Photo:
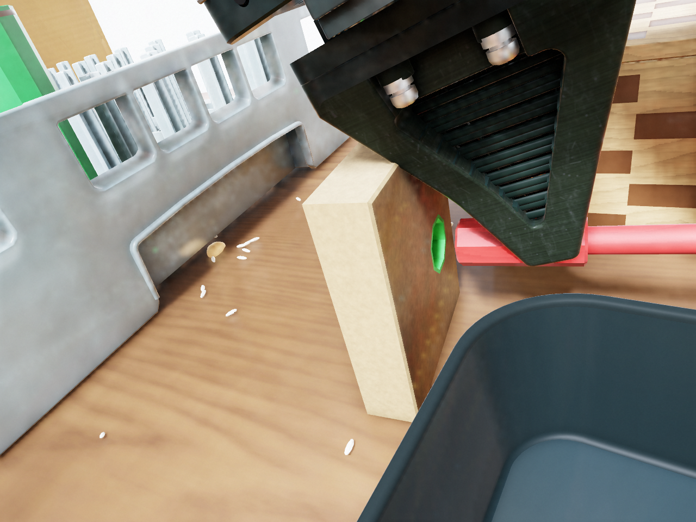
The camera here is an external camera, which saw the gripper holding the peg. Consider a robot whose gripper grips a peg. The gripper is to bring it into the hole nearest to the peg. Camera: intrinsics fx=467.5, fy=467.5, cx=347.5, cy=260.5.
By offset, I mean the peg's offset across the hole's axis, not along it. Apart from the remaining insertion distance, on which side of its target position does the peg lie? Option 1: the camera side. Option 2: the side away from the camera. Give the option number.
1

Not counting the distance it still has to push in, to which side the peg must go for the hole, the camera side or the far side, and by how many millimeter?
To the far side, 2.4 mm.

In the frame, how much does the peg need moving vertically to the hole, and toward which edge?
0.6 mm, toward the bottom edge
